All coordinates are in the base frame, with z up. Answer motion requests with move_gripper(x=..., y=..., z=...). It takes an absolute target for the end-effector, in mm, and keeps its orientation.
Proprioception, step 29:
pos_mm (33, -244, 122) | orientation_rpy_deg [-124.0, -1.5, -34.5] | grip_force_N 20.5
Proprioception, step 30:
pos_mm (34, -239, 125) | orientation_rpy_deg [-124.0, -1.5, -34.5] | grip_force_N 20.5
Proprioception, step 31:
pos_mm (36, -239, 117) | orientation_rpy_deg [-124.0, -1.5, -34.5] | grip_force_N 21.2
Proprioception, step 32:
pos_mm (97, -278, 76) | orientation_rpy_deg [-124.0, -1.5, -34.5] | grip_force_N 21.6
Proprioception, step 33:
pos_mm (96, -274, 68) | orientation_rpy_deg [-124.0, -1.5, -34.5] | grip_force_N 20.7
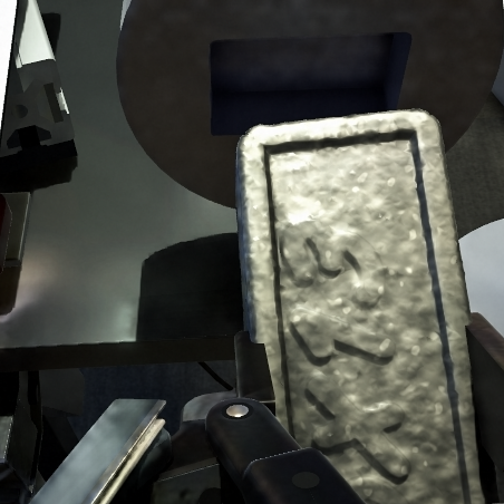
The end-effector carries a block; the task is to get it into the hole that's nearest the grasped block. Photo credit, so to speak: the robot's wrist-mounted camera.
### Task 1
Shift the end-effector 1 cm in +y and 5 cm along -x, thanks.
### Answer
move_gripper(x=46, y=-264, z=68)
